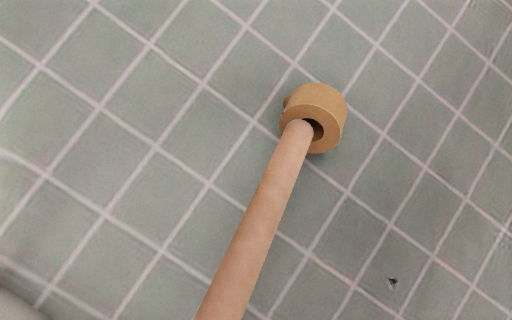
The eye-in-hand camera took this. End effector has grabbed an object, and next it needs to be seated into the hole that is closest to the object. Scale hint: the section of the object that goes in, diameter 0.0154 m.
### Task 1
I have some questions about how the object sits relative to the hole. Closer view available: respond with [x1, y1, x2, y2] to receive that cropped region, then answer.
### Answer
[260, 90, 360, 190]
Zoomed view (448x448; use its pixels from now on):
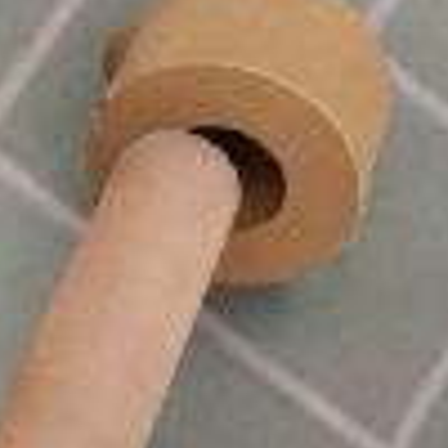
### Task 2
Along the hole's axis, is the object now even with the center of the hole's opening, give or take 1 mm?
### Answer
Yes
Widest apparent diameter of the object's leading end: 110 px
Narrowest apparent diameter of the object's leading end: 82 px
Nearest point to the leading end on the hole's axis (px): [218, 183]
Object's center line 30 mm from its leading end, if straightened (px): [115, 335]
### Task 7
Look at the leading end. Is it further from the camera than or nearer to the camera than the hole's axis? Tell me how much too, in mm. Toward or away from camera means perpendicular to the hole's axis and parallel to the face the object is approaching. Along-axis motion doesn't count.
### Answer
Nearer, 0.4 mm
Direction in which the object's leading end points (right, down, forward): [0.35, -0.68, 0.65]
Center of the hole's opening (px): [219, 180]
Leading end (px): [185, 167]
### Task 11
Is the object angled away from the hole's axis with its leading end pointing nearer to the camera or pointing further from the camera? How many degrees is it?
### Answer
Nearer, 1°
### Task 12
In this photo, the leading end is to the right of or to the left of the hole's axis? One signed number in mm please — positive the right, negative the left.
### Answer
-4.4
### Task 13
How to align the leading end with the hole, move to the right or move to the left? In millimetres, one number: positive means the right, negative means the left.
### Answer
4.4
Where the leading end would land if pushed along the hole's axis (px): [186, 164]
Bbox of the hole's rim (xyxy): [155, 126, 286, 231]
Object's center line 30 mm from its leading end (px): [111, 337]
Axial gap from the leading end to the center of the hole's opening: 0.6 mm
